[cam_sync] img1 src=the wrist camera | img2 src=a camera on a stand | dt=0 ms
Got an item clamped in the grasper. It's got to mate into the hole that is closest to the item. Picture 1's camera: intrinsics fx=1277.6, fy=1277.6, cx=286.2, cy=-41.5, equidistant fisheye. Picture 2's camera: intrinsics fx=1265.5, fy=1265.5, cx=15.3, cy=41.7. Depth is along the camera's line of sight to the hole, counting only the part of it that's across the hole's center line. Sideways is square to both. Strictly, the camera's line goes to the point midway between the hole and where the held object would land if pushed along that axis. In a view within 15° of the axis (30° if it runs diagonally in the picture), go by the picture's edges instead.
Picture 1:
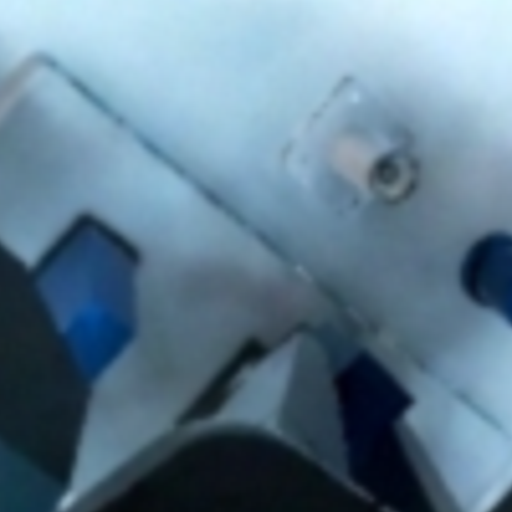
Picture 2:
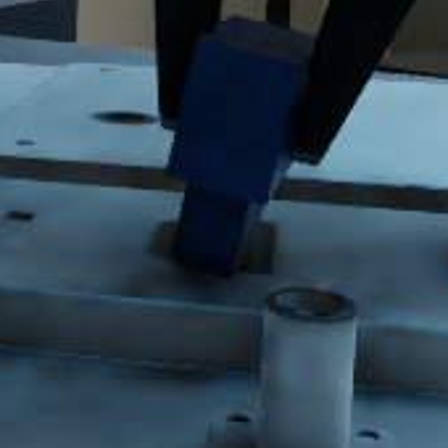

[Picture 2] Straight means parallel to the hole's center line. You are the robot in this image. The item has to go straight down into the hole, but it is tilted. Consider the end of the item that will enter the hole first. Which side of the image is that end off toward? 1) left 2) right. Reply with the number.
1
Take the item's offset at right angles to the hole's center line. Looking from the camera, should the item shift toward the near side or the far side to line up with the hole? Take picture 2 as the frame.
Far side
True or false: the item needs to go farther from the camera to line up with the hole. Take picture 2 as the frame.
True
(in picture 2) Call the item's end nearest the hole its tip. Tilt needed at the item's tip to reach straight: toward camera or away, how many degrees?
Toward, 3.8°
